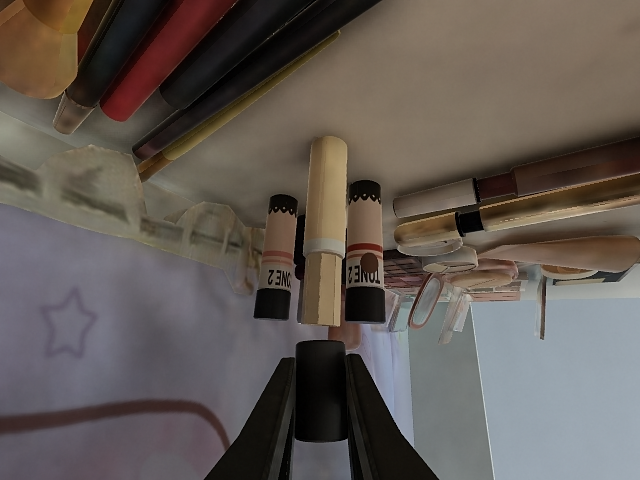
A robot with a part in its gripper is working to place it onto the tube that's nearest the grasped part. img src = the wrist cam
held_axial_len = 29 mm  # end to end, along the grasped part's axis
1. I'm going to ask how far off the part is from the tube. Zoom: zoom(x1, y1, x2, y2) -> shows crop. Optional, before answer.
zoom(230, 270, 420, 460)
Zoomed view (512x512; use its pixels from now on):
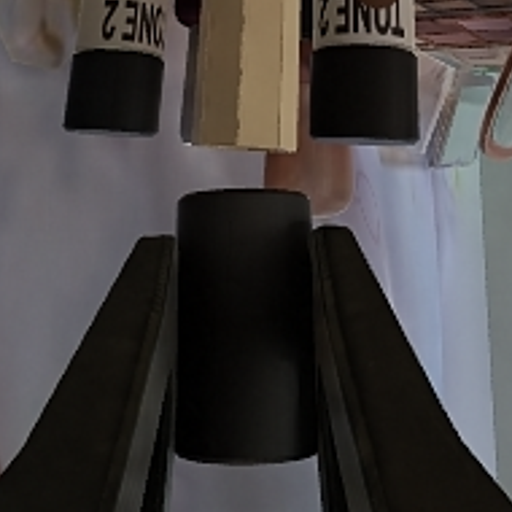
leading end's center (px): [243, 196]
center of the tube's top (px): [244, 149]
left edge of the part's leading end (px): [176, 197]
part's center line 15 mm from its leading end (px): [245, 319]
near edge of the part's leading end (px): [243, 187]
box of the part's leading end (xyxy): [177, 187, 310, 204]
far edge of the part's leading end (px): [243, 204]
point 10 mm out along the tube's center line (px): [240, 228]
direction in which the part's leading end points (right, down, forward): [-0.01, -0.89, 0.46]
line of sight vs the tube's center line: 87°
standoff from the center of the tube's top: 6 mm
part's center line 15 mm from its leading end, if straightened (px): [238, 318]
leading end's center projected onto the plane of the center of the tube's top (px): [246, 150]
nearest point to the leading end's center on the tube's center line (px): [241, 197]
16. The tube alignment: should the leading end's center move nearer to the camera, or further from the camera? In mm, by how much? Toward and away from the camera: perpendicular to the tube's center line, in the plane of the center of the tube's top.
Unclear from this view: probably between 9 mm nearer and 21 mm further. A closer look or another angle would help.
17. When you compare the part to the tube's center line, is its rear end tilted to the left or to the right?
right
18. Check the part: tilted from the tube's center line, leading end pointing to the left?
yes
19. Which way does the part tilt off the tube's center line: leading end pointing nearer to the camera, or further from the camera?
further
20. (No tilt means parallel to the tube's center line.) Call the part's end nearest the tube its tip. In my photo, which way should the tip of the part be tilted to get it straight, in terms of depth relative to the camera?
Toward the camera
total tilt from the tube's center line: 8°
